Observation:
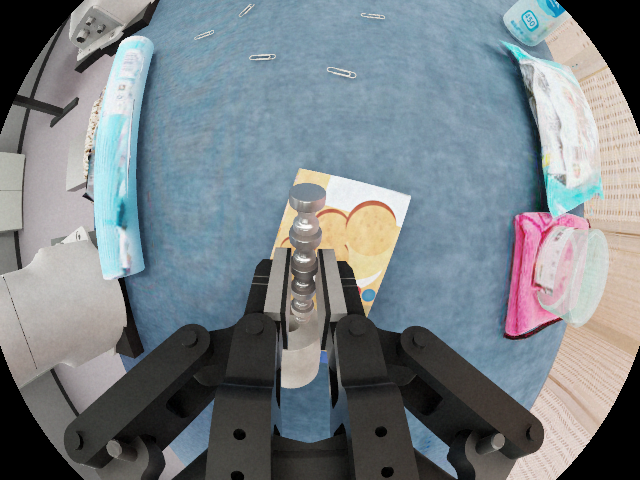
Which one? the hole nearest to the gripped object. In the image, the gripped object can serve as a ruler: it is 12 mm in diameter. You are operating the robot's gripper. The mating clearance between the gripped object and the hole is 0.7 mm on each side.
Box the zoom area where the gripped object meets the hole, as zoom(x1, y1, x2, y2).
zoom(230, 250, 340, 360)
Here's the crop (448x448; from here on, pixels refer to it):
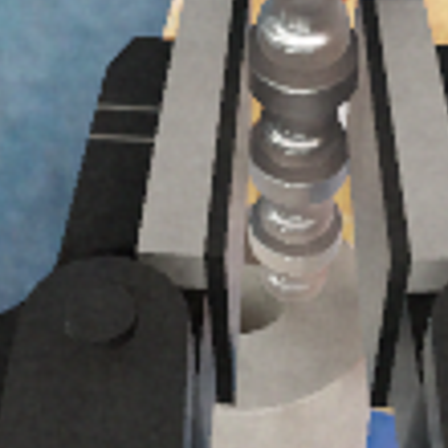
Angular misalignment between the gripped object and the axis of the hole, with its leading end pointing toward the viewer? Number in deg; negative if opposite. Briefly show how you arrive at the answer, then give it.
If it were straight, the gripped object would be seen about 42° from end-on
It's seen about 28° from end-on
Its back end leans 42 - 28 = 14° toward the viewer, so its leading end points away from the viewer
Final answer: -14
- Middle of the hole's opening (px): (239, 297)
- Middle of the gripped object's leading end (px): (293, 278)
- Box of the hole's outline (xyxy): [192, 263, 286, 333]
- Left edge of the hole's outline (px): (192, 297)
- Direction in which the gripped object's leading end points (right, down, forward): [-0.08, 0.74, 0.67]
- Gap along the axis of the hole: 3.8 mm
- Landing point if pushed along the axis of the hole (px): (293, 296)
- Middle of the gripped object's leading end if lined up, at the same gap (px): (238, 279)
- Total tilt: 14 degrees
